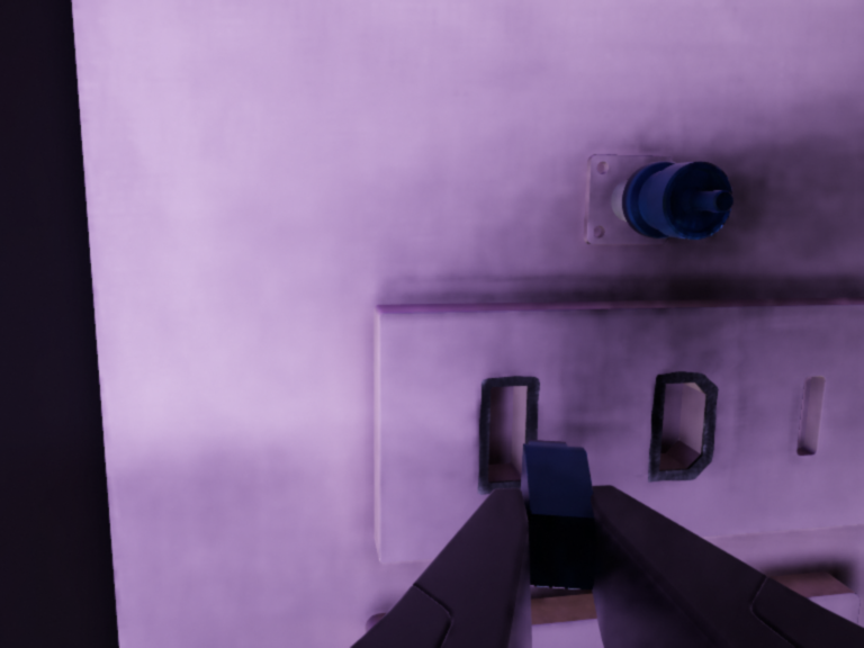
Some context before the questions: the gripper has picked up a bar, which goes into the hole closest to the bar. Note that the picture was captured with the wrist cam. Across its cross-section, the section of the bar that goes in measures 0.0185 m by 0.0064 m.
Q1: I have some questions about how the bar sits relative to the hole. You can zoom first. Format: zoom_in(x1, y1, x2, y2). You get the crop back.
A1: zoom_in(380, 298, 730, 648)
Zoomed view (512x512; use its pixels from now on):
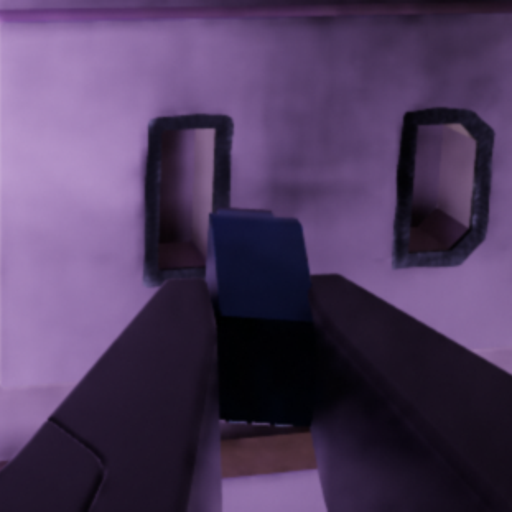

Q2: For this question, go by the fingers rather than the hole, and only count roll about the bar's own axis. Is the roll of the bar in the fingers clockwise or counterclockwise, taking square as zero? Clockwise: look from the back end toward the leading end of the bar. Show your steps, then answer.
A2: Across its leading end, its midline runs from (211, 285) to (266, 289)
Square in the fingers, that would run from (211, 288) to (266, 286)
So it's rolled about 6° clockwise
Answer: Clockwise

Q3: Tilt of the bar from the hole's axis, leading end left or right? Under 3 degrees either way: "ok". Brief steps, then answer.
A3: Leading end at (238, 287)
20 mm back along its center line: (258, 349)
If it were straight, that would be at (307, 372)
The difference has a component of 47.1 px left
At about 9.86 px/mm, that's 47.1 / 9.86 = 4.8 mm
Its back end leans asin(4.8 / 20) = 14° that way, so its leading end points right
Answer: Right

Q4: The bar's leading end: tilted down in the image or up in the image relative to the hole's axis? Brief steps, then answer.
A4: Leading end at (238, 287)
20 mm back along its center line: (258, 349)
If it were straight, that would be at (307, 372)
The difference has a component of 24.0 px up in the image
At about 9.61 px/mm, that's 24.0 / 9.61 = 2.5 mm
Its back end leans asin(2.5 / 20) = 7° that way, so its leading end points down in the image
Answer: Down

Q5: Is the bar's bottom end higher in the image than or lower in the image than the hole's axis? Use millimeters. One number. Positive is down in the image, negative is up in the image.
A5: +4.3

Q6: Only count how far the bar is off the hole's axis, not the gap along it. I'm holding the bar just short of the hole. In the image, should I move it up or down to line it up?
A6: up

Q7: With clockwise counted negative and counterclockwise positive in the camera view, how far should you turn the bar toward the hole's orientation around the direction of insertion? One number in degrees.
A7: +2°

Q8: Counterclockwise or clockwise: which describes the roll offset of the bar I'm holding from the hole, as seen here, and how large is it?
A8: Clockwise, 2°.
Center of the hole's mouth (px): (187, 200)
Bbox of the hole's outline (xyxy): [157, 127, 217, 271]
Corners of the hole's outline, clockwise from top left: (161, 129), (217, 127), (212, 267), (157, 271)
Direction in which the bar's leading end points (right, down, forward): [0.06, -0.06, 1.00]
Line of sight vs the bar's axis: 18 degrees
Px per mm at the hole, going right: 7.3
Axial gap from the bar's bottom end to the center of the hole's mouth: 18.5 mm
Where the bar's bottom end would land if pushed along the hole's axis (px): (192, 230)
